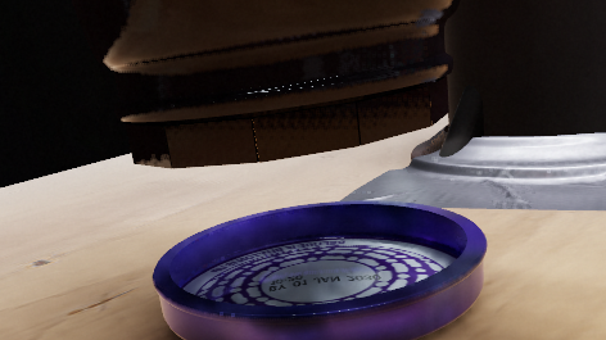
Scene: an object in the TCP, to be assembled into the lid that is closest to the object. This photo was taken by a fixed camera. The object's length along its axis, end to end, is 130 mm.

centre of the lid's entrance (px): (314, 246)
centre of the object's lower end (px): (287, 136)
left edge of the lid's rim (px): (171, 264)
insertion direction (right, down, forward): [0.14, 0.93, 0.34]
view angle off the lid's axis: 72.0°
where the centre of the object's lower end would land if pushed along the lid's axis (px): (301, 248)
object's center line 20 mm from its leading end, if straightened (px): (274, 26)
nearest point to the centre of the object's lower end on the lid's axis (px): (301, 134)
